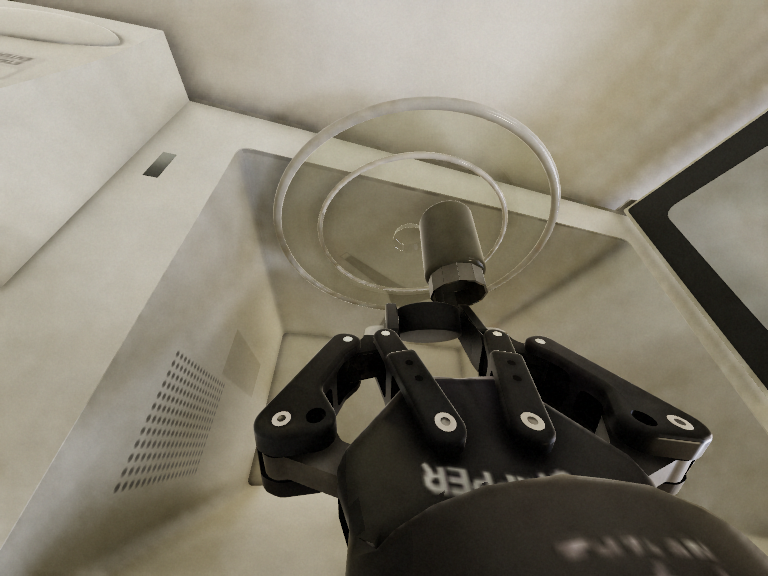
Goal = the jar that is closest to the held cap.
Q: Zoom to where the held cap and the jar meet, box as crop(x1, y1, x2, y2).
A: crop(310, 230, 500, 420)
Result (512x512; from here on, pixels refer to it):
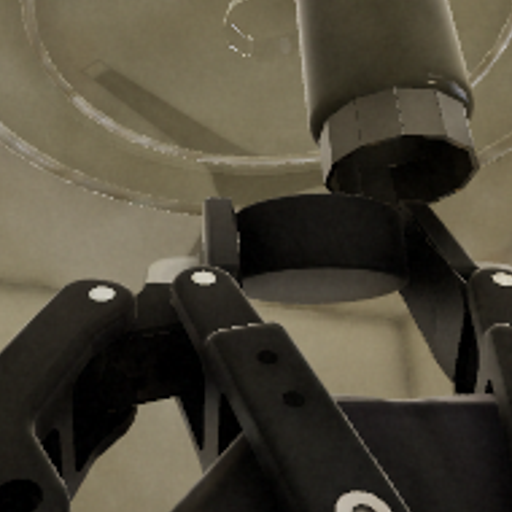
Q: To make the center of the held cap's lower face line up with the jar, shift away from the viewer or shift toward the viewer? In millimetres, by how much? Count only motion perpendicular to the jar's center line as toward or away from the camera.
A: Toward, 1.9 mm
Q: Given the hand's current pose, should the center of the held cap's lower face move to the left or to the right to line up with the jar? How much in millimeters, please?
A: Right, 22.6 mm
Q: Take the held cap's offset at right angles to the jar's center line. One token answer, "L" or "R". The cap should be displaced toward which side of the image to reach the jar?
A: R
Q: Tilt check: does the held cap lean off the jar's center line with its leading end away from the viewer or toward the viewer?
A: Toward
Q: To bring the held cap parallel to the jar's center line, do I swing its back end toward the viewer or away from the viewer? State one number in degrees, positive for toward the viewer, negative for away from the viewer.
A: 9
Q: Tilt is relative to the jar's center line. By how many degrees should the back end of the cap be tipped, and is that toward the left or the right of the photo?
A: 3°, toward the right.
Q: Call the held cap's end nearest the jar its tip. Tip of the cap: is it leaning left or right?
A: Right.
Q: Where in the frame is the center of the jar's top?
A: [400, 176]
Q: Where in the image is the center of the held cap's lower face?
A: [312, 220]
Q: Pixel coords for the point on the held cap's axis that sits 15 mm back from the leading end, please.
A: [316, 279]
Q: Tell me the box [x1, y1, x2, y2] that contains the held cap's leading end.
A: [227, 190, 401, 243]
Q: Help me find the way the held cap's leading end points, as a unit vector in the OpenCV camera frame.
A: [0.01, -0.92, 0.40]
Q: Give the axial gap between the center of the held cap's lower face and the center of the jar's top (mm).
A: 8.2 mm
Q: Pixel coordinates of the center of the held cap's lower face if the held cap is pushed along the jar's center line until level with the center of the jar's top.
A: [309, 191]
